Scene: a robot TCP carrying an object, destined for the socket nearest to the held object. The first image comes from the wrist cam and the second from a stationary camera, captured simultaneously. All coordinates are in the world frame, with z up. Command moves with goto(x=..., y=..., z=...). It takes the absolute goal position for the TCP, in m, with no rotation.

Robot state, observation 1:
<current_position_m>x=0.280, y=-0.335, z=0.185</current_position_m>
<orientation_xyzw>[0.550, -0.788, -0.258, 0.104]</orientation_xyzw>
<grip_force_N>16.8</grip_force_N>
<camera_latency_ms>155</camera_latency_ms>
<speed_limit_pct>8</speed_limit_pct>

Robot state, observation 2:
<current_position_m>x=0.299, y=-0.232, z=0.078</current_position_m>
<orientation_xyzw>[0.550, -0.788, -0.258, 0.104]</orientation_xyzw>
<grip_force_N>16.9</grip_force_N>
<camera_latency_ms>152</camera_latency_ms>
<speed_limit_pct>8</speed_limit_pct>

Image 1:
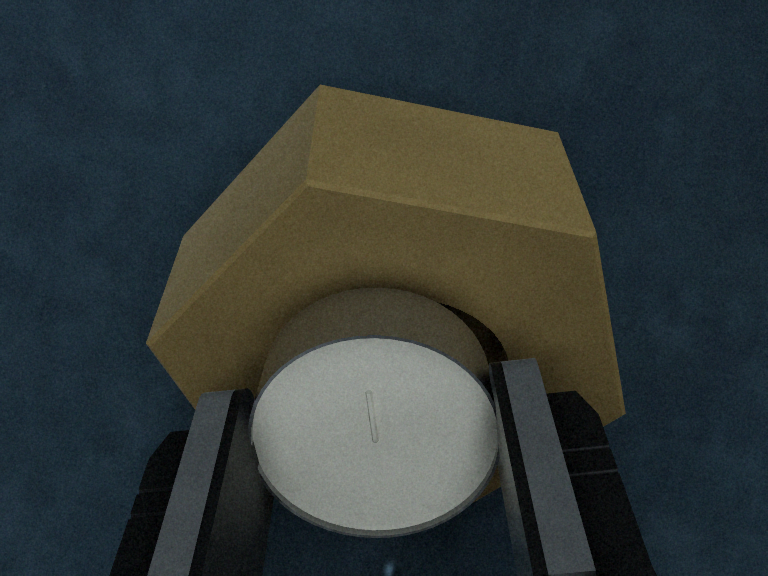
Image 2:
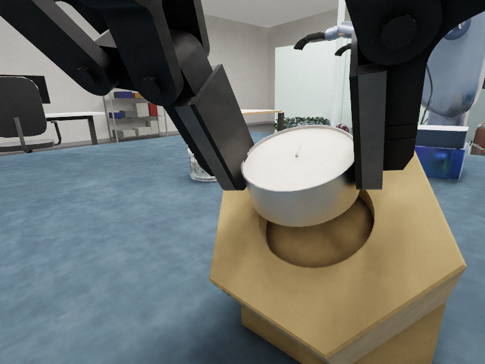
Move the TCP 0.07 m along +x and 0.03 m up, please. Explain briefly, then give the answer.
Now at x=0.299, y=-0.232, z=0.078
Move by x=0.070, y=0.000, z=0.030
x: 0.299 + 0.070 = 0.369
y: -0.232 + 0.000 = -0.232
z: 0.078 + 0.030 = 0.108
Final answer: goto(x=0.369, y=-0.232, z=0.108)
